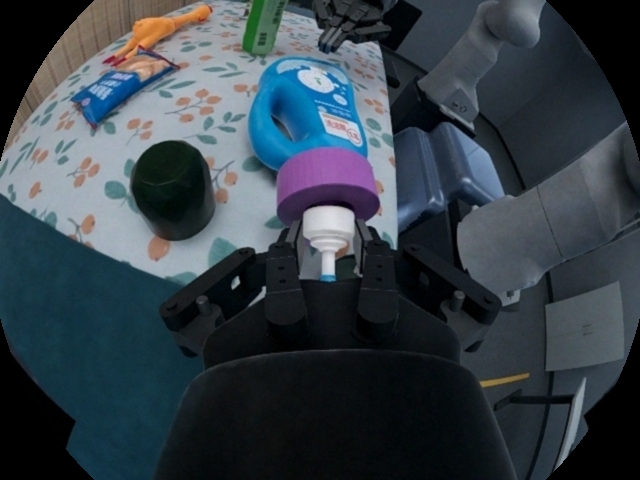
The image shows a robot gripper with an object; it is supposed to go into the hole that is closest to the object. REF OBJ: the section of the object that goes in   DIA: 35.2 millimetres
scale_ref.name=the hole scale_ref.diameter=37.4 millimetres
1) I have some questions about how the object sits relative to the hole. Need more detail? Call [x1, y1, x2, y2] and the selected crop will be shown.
[270, 160, 390, 280]
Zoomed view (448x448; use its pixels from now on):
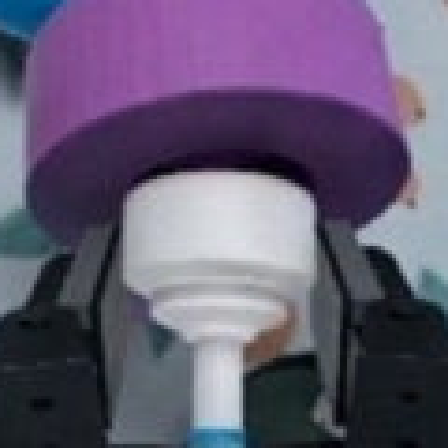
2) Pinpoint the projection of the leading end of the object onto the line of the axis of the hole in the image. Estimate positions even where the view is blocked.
[221, 212]
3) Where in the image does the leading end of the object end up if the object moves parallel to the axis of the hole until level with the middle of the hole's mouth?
[218, 190]
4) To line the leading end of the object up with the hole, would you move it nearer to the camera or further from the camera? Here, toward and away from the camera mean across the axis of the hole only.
further
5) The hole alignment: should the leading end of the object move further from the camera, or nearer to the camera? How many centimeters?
further, 0.3 cm
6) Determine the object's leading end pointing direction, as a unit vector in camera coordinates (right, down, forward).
[0.02, -0.97, 0.23]
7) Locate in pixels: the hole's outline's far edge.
[223, 238]
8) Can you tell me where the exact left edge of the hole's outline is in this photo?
[122, 209]
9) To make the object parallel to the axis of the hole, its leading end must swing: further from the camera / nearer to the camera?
further
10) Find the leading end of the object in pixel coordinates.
[219, 204]
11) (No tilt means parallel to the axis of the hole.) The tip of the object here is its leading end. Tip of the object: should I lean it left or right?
Left.
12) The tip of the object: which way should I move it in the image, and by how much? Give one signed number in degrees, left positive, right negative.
6°
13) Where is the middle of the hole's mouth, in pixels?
[219, 199]
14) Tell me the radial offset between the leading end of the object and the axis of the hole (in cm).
0.3 cm
